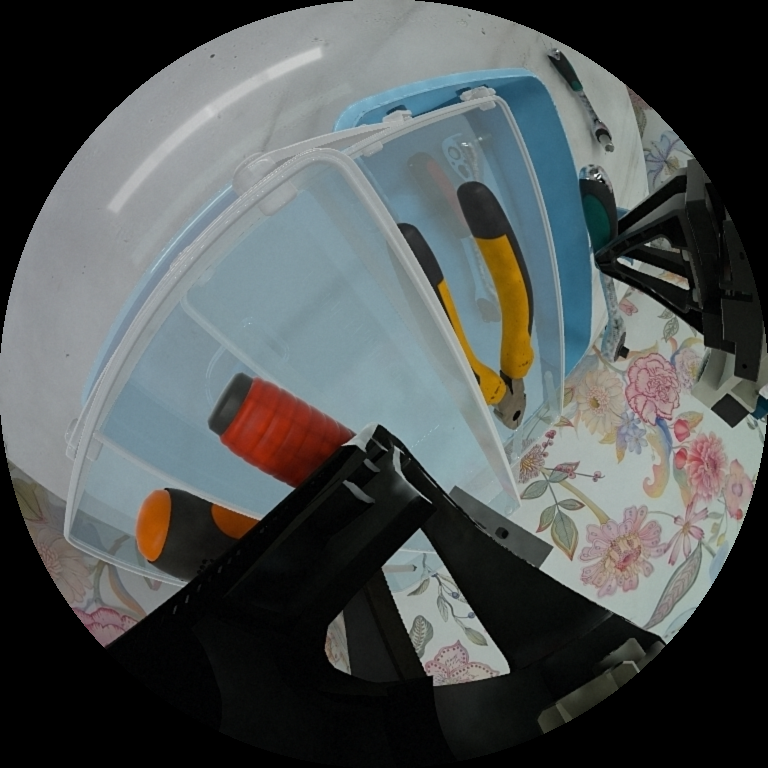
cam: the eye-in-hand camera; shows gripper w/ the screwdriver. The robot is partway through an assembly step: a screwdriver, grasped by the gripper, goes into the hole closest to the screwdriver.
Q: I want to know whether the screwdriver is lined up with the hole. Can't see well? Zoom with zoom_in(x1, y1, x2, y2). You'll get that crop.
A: zoom_in(430, 460, 530, 560)
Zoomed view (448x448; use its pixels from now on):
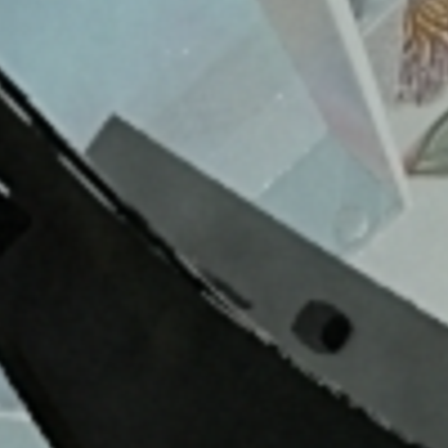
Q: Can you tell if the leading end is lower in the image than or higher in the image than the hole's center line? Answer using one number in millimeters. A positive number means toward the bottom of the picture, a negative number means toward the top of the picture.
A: -4.9
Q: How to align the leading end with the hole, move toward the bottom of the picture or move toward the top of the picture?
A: Down
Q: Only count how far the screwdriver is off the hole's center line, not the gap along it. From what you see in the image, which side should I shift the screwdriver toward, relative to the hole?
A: The right
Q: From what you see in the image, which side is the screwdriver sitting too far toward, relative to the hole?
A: The left
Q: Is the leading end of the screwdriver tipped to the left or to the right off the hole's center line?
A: Right
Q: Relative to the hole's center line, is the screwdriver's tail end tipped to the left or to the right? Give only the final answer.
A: Left
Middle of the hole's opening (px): [321, 327]
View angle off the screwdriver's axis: 23°
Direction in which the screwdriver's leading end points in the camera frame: [0.65, 0.54, 0.53]
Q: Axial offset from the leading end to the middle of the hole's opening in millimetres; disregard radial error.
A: Can't tell exactly from nearly end-on: roughly 0 to 13 mm. A look from the side would help.
